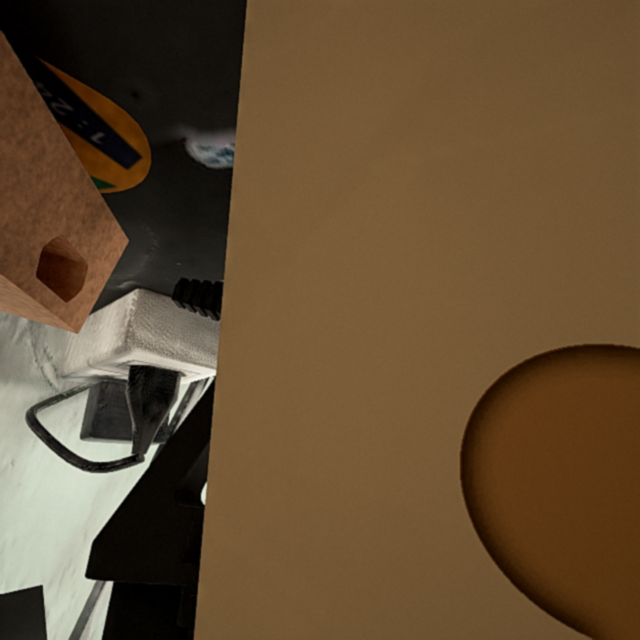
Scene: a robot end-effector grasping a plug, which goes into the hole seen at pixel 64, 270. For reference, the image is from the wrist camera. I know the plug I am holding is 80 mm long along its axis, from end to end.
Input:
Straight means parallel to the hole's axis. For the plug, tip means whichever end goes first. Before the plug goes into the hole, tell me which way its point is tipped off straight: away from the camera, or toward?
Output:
Away
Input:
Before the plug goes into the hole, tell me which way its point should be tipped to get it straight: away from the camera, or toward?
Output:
Toward
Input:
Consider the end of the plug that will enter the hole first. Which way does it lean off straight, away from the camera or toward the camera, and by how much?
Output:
Away from the camera, 10°
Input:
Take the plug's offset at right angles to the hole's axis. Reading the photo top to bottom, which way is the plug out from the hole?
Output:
Toward the top
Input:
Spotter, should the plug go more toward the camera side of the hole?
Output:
Yes
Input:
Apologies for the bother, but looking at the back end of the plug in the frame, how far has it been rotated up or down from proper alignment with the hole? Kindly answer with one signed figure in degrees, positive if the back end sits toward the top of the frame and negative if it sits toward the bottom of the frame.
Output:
+3°
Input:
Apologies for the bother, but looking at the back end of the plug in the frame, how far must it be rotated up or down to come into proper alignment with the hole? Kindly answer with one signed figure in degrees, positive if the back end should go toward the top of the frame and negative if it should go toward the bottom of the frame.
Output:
-3°
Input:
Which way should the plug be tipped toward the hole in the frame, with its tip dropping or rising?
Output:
rising
